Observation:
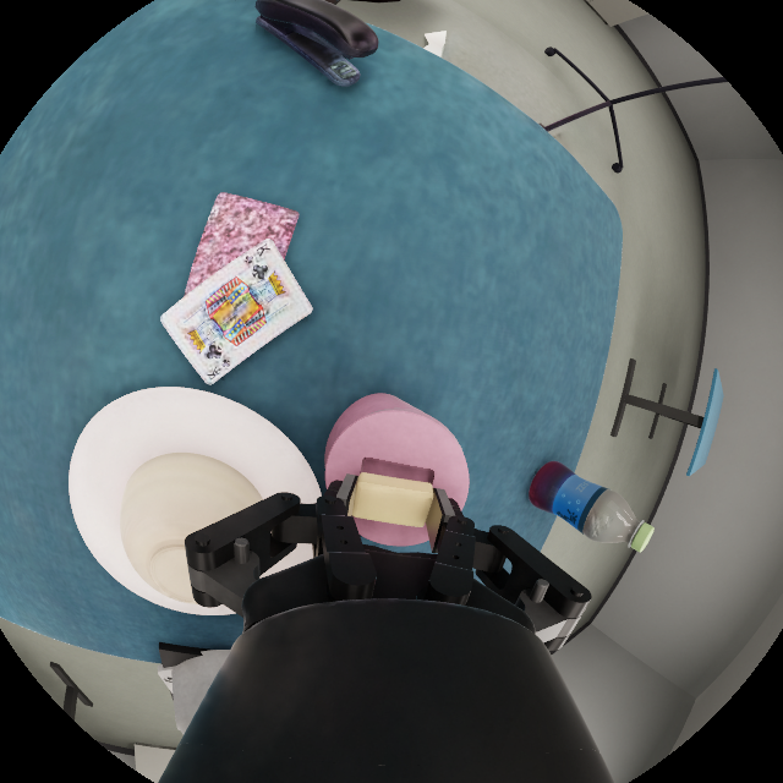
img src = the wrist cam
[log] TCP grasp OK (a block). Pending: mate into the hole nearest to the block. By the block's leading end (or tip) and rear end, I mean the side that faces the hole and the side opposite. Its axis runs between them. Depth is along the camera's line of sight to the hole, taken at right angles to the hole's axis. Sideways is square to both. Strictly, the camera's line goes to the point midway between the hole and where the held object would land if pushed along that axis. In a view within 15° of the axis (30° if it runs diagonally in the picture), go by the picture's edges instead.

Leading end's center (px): (392, 493)
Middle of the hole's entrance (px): (394, 483)
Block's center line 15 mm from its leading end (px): (391, 507)
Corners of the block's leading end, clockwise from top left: (359, 470), (432, 481), (423, 514), (354, 503)
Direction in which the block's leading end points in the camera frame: [0.04, -0.25, 0.97]
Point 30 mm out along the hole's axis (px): (386, 502)
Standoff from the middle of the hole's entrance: 9 mm
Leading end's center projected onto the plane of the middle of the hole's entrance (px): (394, 488)
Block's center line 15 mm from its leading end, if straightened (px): (388, 502)
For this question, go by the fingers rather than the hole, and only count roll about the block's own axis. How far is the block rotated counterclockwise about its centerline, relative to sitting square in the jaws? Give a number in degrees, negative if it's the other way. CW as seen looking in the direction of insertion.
0
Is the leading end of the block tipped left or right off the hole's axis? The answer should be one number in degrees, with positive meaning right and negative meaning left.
-10
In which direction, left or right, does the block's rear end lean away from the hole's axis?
Right
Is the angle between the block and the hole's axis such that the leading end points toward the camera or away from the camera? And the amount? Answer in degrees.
Toward, 9°
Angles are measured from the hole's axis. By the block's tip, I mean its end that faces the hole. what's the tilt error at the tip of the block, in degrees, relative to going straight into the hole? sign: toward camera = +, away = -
+9°
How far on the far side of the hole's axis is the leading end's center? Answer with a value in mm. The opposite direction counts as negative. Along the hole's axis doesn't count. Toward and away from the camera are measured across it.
3
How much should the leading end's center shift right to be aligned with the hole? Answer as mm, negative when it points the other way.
-1
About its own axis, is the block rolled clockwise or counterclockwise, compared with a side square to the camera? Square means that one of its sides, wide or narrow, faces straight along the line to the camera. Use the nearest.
Clockwise
